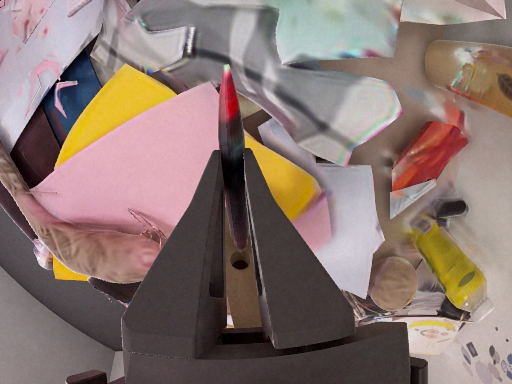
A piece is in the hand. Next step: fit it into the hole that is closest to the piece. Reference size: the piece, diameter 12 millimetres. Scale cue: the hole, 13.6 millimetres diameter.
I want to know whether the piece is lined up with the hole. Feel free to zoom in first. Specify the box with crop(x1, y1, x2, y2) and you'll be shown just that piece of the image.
crop(200, 200, 300, 300)
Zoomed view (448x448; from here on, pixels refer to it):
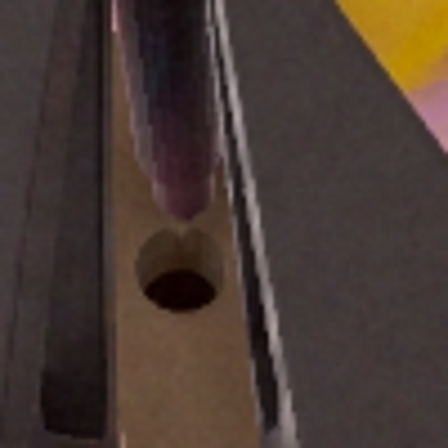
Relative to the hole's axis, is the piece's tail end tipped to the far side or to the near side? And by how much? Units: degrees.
13° to the far side
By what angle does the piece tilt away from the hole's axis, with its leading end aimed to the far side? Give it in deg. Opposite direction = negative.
-13
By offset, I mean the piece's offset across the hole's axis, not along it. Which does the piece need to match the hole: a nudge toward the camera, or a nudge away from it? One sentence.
It needs a nudge toward the camera.
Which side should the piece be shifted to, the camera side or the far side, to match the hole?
The camera side, 8.0 mm.
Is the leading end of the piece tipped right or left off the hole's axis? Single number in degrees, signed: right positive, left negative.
4
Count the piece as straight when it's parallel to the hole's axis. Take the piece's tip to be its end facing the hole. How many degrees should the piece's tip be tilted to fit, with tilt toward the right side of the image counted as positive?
-4°
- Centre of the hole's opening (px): (181, 268)
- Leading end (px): (186, 218)
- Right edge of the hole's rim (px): (227, 269)
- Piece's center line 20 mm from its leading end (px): (178, 141)
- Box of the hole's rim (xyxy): [135, 225, 226, 313]
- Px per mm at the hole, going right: 6.7
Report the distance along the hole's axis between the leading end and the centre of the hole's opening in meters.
Can't tell exactly from this far: about 0.0000 to 0.0120 m. A closer look would help.
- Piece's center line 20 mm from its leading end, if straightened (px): (188, 171)
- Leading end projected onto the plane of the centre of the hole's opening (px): (186, 218)
